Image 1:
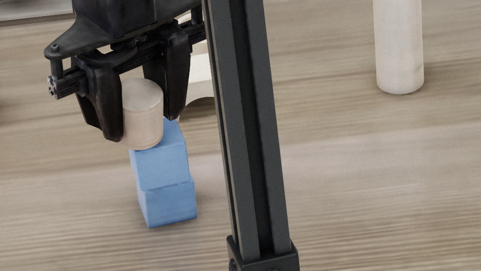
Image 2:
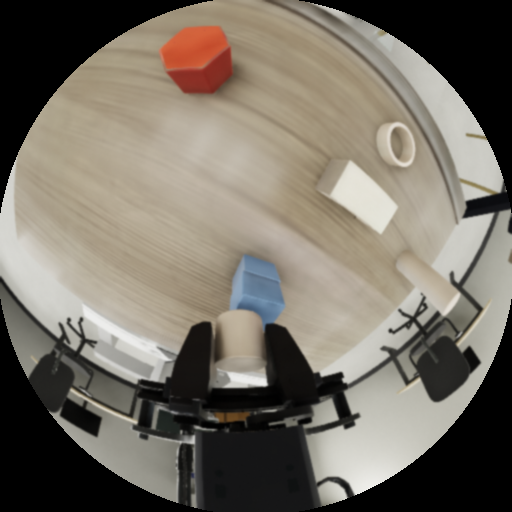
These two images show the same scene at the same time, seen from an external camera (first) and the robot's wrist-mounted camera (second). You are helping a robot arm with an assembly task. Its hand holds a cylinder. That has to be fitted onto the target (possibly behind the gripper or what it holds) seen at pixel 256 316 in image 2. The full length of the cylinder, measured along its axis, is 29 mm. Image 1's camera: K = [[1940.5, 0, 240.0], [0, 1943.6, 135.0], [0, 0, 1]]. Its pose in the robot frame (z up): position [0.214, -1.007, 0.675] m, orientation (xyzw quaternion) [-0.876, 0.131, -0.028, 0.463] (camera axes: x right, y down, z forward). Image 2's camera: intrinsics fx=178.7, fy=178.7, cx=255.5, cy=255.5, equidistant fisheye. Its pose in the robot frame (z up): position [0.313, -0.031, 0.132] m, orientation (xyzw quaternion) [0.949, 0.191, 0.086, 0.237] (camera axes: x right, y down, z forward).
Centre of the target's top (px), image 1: x=154, y=133
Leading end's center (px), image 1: x=137, y=134
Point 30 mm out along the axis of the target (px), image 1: x=149, y=88
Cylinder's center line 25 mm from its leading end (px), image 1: x=137, y=99
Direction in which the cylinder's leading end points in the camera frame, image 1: [-0.03, 0.76, 0.65]
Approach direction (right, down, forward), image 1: [0.07, 0.82, 0.57]
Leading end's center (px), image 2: x=238, y=321
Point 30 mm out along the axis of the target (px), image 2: x=260, y=356
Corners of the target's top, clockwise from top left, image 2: x=243, y=295, x=286, y=306, x=267, y=332, x=227, y=324
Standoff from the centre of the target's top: 4.6 mm
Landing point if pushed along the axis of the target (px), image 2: x=238, y=316
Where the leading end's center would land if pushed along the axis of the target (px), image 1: x=138, y=140
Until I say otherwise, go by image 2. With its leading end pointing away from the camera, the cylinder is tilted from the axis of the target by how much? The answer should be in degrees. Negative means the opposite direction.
-8.3
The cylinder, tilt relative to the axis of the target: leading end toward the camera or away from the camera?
Toward
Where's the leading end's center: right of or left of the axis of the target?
Left
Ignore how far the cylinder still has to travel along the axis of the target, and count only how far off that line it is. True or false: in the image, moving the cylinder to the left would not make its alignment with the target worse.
False
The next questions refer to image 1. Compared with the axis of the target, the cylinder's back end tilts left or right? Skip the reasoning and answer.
Right
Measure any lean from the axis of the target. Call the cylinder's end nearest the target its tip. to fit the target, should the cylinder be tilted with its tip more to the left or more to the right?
right
